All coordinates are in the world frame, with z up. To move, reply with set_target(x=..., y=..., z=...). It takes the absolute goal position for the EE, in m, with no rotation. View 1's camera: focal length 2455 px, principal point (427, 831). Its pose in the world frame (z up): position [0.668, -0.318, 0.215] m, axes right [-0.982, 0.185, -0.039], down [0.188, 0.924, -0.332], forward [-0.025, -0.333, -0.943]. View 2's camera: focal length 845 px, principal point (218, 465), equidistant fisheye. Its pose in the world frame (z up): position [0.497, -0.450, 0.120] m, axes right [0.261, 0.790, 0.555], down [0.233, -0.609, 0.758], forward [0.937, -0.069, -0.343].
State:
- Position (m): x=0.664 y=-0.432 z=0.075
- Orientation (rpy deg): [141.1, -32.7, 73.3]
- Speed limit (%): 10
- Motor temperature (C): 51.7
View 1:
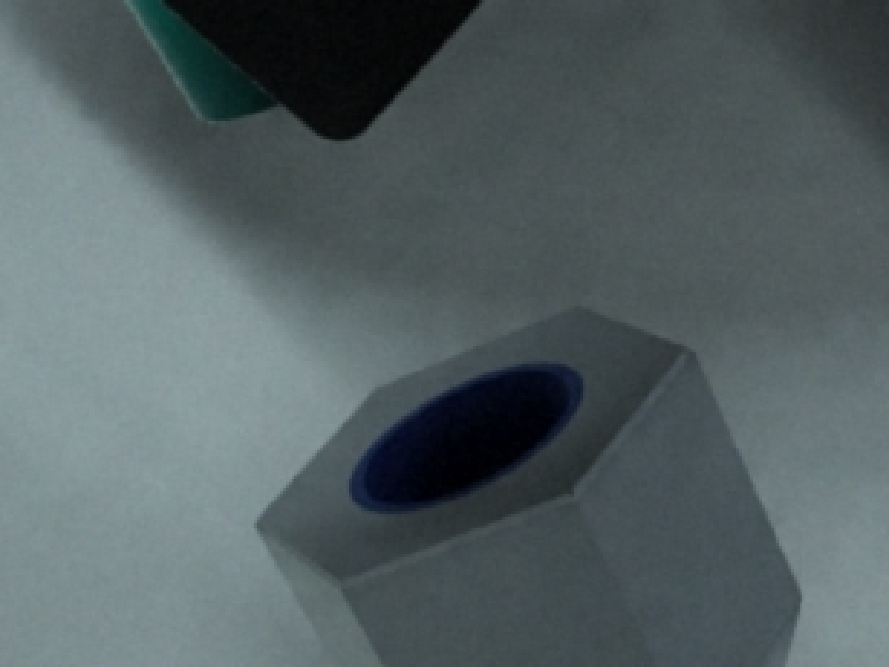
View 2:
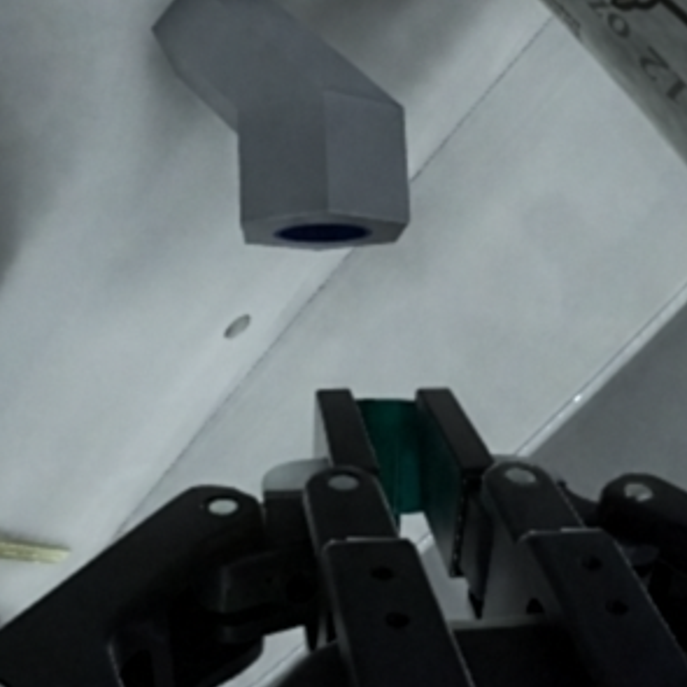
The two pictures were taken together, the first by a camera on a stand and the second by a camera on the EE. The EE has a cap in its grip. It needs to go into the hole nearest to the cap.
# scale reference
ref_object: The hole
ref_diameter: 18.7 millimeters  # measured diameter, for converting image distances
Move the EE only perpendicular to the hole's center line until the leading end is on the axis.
set_target(x=0.666, y=-0.441, z=0.067)
